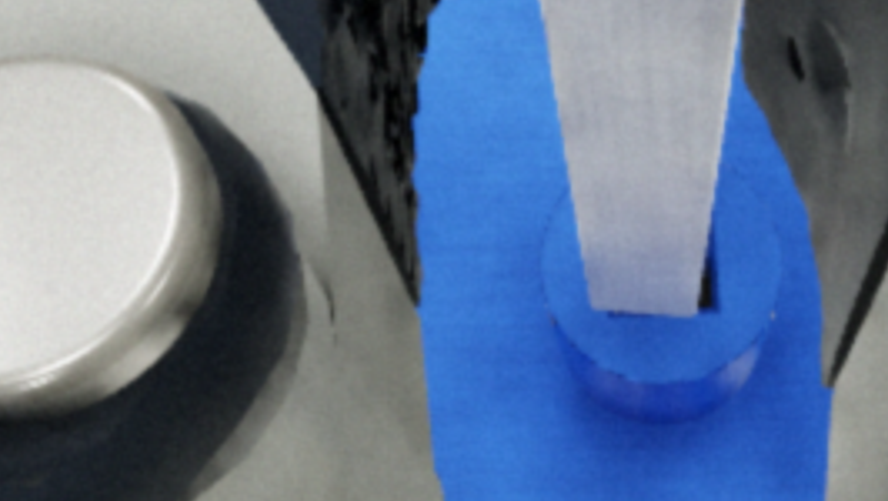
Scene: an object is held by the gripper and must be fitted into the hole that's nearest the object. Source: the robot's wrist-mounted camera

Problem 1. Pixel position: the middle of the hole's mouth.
(661, 261)

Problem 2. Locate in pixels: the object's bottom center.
(646, 262)

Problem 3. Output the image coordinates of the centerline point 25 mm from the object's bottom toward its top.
(646, 208)

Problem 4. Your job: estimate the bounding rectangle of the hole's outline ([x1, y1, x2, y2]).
[607, 209, 715, 314]

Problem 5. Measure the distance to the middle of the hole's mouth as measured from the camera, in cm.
20.8 cm

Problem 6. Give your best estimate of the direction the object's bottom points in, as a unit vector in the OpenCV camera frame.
[0.03, 0.35, 0.94]

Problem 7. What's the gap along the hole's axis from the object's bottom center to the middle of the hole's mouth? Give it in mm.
Can't tell exactly when looking along the axis: about 11 to 33 mm. A side view would settle it.

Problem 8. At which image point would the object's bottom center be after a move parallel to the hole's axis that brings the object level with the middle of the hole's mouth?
(647, 294)

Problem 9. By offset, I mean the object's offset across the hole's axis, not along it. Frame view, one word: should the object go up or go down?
up

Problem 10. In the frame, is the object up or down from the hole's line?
It's down from the line in the frame.

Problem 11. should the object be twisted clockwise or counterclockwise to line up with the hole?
counterclockwise

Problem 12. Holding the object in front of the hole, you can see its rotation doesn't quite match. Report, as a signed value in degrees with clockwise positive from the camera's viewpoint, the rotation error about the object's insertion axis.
+7 degrees

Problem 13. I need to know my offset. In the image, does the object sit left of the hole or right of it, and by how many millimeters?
Left of it, 2.1 mm

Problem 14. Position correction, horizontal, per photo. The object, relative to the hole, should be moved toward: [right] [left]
Right
